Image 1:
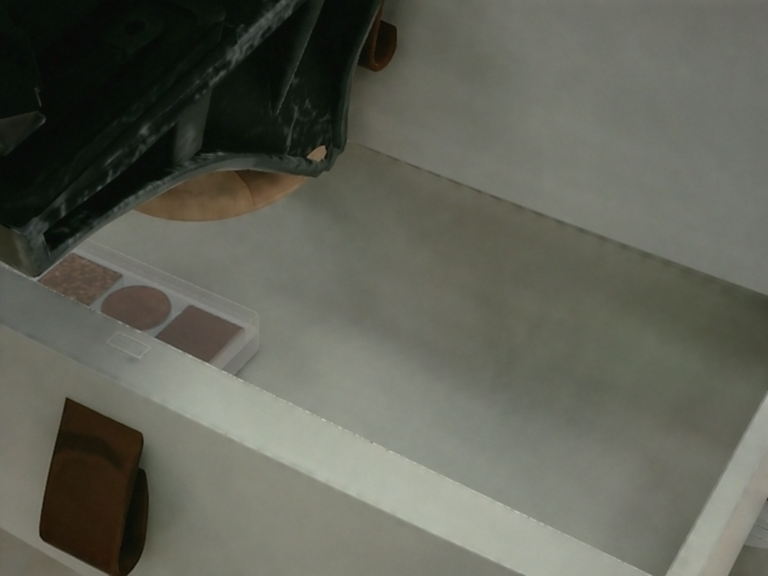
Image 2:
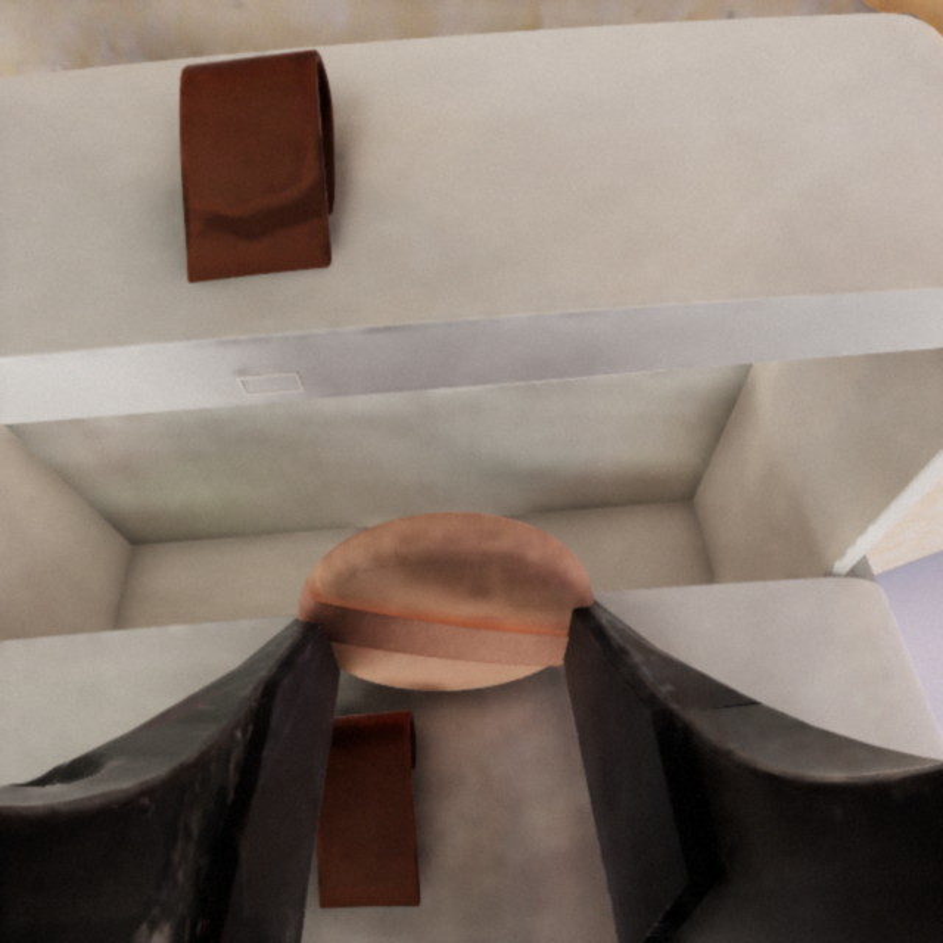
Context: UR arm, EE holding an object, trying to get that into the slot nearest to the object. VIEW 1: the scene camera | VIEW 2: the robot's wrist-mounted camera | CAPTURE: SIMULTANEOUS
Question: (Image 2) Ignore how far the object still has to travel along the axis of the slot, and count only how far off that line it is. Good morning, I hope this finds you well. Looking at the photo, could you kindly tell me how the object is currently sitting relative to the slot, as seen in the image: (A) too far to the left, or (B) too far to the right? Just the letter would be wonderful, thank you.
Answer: B
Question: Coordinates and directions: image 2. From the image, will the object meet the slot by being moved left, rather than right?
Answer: Yes
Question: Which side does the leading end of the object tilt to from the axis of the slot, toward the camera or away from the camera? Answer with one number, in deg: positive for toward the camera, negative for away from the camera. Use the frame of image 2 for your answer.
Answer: -9
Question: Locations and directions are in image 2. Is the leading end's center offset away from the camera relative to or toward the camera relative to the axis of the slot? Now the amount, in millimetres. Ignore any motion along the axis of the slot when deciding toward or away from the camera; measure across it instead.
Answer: 6 mm away
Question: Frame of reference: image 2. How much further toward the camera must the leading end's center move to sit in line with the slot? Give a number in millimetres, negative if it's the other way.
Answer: 6
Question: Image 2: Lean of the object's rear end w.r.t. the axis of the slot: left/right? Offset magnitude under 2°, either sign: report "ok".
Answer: ok
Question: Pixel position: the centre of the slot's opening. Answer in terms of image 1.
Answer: (261, 229)
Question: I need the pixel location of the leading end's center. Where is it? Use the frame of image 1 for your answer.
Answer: (209, 137)
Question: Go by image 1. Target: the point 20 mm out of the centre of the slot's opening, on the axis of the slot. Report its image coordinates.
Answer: (260, 157)
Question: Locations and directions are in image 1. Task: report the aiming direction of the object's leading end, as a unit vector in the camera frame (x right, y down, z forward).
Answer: [0.03, 0.66, 0.75]
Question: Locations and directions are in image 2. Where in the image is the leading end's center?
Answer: (449, 593)
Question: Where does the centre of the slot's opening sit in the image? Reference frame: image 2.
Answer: (340, 530)
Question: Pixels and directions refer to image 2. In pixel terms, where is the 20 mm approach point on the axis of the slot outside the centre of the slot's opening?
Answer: (336, 624)
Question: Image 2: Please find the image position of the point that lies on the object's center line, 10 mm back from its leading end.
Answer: (450, 637)
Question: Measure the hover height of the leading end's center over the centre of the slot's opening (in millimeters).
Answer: 12
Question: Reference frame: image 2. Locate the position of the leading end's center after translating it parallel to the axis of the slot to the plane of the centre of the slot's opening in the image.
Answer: (446, 542)
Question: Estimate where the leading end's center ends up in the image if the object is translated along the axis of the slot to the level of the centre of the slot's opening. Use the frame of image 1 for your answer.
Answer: (210, 178)
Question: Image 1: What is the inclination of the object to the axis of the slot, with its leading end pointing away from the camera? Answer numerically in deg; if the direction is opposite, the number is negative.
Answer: 8
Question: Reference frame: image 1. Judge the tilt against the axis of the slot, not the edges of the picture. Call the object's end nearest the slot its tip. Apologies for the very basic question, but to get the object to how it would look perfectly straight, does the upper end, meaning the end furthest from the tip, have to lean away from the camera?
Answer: Yes
